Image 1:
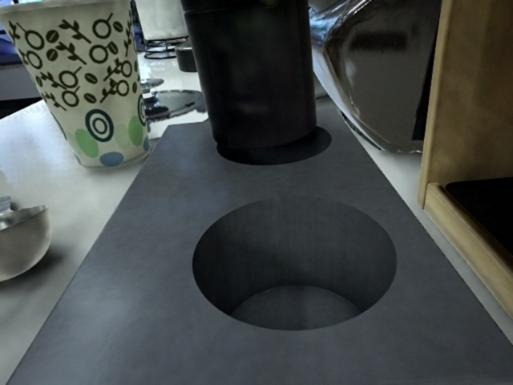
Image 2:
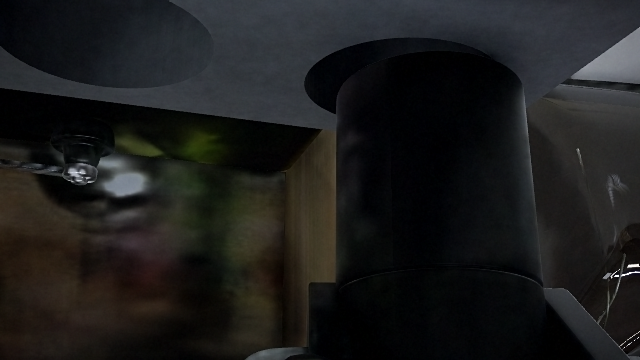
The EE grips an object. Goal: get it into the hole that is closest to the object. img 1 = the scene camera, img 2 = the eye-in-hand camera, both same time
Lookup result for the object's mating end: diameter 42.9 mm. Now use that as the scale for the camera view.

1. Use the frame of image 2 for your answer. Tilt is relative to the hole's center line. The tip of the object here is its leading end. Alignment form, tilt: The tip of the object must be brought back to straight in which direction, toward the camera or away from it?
The tip must be brought back 4° toward the camera.
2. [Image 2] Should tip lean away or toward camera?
toward
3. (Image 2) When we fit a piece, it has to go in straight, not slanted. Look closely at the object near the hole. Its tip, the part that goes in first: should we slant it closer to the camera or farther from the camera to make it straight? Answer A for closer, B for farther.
A
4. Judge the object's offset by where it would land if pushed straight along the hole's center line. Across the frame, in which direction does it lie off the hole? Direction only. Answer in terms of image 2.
right
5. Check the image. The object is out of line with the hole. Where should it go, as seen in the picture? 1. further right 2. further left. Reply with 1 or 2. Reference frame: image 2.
2
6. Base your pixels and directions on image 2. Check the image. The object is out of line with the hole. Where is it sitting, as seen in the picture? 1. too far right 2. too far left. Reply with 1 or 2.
1
